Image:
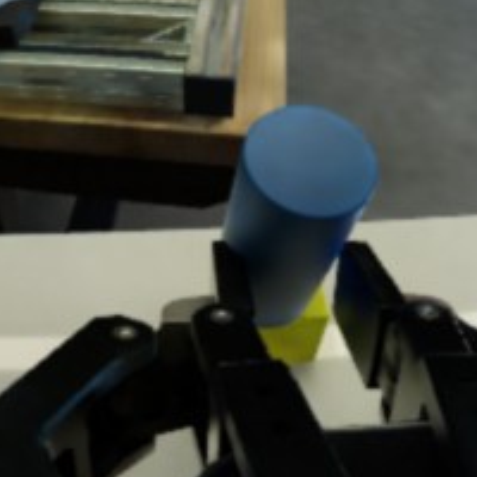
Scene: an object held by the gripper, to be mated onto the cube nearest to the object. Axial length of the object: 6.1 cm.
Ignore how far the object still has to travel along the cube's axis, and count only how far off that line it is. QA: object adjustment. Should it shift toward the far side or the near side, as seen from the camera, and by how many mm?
Far side, 4.3 mm
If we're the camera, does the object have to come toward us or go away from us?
away from us
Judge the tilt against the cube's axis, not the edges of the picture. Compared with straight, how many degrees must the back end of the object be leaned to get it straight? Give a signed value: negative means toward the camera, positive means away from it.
+9°
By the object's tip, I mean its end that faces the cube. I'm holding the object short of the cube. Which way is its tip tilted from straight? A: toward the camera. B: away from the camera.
B
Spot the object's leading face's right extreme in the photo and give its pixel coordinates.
(313, 292)
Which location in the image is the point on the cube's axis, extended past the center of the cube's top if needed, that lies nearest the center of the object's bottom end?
(277, 271)
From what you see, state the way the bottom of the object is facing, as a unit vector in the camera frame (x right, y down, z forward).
[-0.06, 0.55, 0.83]
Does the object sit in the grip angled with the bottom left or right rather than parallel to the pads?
Left
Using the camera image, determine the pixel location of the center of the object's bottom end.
(263, 281)
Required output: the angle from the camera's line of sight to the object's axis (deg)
27°
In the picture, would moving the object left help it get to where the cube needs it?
No
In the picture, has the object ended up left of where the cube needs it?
Yes
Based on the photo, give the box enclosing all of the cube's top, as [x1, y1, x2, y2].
[222, 242, 331, 327]
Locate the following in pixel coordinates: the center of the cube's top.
(275, 283)
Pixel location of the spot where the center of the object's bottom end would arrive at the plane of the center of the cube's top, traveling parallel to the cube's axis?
(261, 292)
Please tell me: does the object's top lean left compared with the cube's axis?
No
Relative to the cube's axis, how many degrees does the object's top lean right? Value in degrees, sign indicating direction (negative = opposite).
7
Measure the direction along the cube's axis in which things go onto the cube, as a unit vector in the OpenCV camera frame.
[0.01, 0.70, 0.72]
